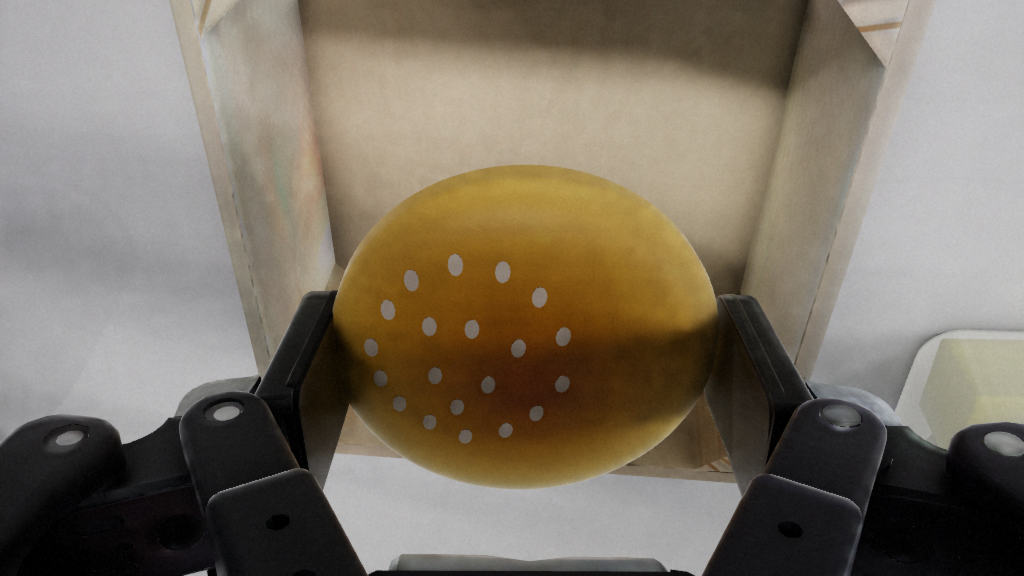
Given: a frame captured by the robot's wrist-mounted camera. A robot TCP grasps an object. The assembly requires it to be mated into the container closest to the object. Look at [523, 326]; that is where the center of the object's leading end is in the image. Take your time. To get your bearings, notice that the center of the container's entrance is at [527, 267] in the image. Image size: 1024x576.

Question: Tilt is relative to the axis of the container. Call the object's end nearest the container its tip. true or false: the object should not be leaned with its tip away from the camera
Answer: true
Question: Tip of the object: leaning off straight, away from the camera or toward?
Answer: Away
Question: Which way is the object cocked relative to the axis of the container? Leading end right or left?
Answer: left
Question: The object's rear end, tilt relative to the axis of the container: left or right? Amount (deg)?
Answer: right, 4°
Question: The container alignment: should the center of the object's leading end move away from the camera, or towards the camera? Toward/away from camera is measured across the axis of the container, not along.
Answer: away
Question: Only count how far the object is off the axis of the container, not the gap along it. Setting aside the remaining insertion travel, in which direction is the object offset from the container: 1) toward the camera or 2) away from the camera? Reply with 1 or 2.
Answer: 1
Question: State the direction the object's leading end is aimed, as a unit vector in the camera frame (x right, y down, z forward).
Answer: [0.00, -0.57, 0.82]
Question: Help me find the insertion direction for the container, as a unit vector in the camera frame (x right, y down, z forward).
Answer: [0.08, -0.63, 0.77]
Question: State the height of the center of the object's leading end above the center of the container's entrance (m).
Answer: 0.026 m
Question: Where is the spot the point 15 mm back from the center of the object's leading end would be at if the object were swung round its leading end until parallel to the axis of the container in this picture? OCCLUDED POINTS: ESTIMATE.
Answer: [517, 384]
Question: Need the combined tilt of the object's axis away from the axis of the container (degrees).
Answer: 6°
